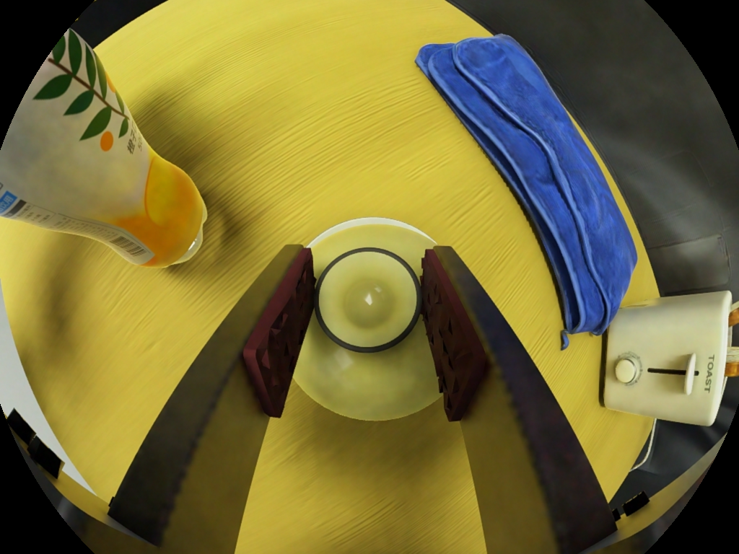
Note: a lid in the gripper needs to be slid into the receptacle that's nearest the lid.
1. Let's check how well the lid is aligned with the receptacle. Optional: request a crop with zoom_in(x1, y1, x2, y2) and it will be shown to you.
zoom_in(200, 100, 600, 500)
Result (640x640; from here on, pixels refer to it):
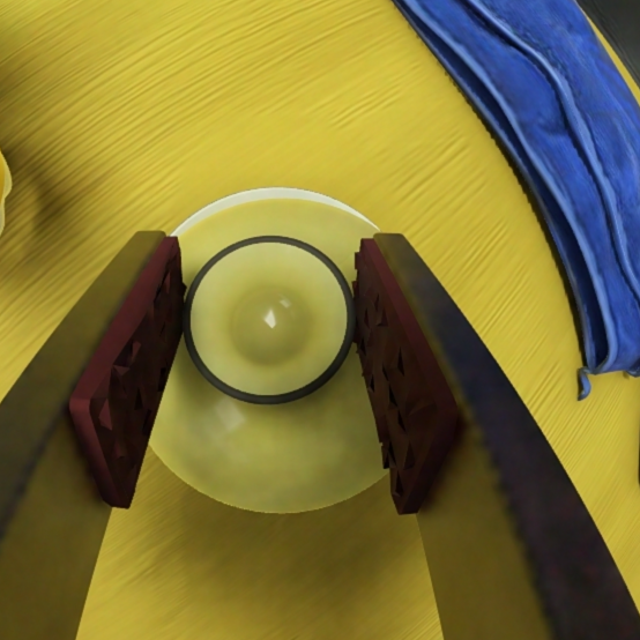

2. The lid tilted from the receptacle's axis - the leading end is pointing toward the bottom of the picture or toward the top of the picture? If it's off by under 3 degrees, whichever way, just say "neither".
Down

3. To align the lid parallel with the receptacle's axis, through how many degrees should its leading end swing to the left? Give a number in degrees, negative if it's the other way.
+15.1

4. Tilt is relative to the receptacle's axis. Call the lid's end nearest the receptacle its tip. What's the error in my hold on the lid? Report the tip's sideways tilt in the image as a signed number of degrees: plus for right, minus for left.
15.1°

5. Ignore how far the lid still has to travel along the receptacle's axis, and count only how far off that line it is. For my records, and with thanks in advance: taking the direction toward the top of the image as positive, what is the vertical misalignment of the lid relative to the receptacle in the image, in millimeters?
-2.5 mm

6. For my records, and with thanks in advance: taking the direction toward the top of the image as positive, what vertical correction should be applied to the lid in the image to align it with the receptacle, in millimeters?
+2.5 mm
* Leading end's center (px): (279, 347)
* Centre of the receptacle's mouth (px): (289, 336)
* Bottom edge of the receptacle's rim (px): (288, 481)
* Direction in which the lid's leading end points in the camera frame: [0.08, 0.31, 0.95]

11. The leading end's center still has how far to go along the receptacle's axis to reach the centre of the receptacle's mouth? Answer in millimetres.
Hard to tell from nearly end-on: probably 17 to 31 mm. A look from the side would settle it.
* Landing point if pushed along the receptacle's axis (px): (260, 345)
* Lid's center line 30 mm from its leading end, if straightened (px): (318, 352)
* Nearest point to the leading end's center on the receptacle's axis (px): (314, 336)
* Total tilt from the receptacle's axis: 18.7 degrees
